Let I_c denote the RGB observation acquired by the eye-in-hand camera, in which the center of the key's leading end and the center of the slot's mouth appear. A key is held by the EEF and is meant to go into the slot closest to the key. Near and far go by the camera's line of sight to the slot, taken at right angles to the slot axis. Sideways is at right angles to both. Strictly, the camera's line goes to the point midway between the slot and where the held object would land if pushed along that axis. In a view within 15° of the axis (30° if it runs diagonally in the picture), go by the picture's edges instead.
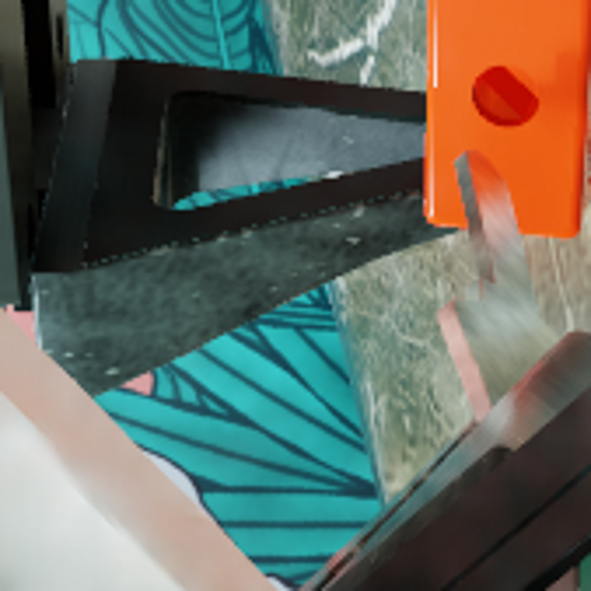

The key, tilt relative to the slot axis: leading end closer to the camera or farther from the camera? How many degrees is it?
1° closer
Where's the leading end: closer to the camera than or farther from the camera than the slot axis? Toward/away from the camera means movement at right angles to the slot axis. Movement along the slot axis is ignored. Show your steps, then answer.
Leading end at [477, 160], slot at [505, 96]
Gap along the axis ≈ 11.5 mm
Pushed straight in, it lands at [493, 118]
Its miss has a component of 24.4 px farther from the camera
Scale that way ≈ 7.28 px/mm
Offset = 24.4 / 7.28 = 3.4 mm
=> Farther
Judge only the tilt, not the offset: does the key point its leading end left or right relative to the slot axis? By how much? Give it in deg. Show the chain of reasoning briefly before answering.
Leading end at [477, 160]
30 mm back along its center line: [512, 314]
If it were straight, that would be at [428, 288]
The difference has a component of 88.9 px right
At about 9.51 px/mm, that's 88.9 / 9.51 = 9.3 mm
Its rear end leans asin(9.3 / 30) = 18° that way, so its leading end points left
=> 18° left
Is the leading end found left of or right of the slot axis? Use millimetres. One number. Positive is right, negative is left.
-0.4
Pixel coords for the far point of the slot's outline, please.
[494, 125]
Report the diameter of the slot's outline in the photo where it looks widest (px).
69
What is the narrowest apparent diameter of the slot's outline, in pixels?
61
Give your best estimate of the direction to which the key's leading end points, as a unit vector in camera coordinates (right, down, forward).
[-0.19, -0.57, 0.80]
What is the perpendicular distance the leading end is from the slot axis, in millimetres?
3.4
